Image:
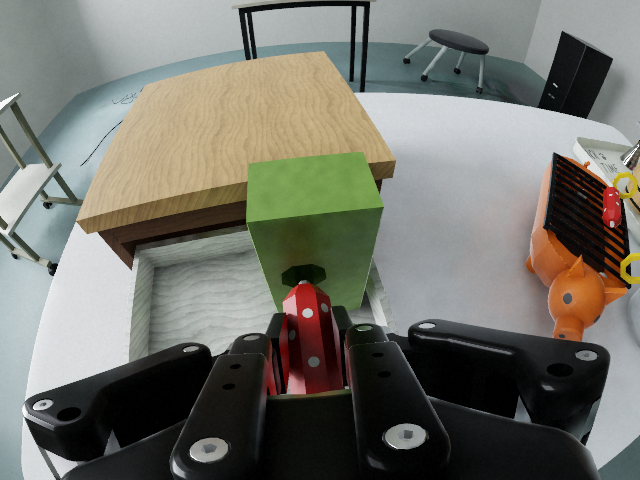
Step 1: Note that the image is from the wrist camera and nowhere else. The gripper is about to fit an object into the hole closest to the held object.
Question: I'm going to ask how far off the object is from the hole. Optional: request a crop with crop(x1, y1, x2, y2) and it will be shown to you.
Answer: crop(230, 250, 420, 440)
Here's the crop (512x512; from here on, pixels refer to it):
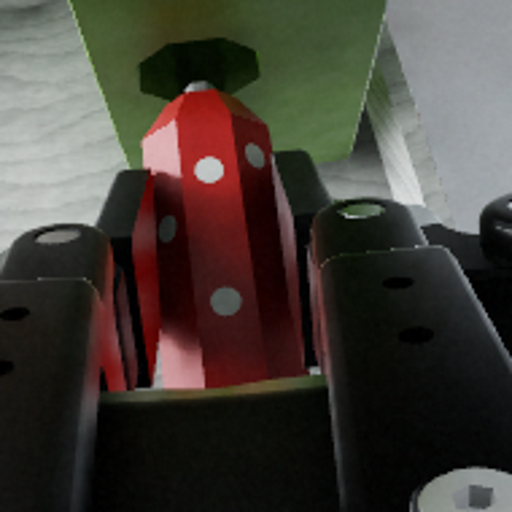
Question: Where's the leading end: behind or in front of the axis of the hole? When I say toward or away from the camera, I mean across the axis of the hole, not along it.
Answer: Behind
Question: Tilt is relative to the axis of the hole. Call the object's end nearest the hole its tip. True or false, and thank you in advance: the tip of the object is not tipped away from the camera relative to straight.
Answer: False
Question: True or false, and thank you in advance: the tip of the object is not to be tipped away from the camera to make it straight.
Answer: True
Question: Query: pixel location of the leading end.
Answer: [199, 87]
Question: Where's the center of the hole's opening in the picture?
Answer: [198, 72]
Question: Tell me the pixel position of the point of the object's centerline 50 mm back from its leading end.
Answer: [233, 354]
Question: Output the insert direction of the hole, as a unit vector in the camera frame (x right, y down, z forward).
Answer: [-0.13, -0.80, 0.58]
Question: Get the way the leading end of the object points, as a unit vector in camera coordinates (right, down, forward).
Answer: [-0.13, -0.77, 0.62]
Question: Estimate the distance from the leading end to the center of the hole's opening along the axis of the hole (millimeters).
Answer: 1 mm
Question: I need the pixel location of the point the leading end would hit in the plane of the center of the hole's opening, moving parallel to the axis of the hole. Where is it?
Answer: [198, 81]
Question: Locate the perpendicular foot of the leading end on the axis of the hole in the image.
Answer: [199, 79]
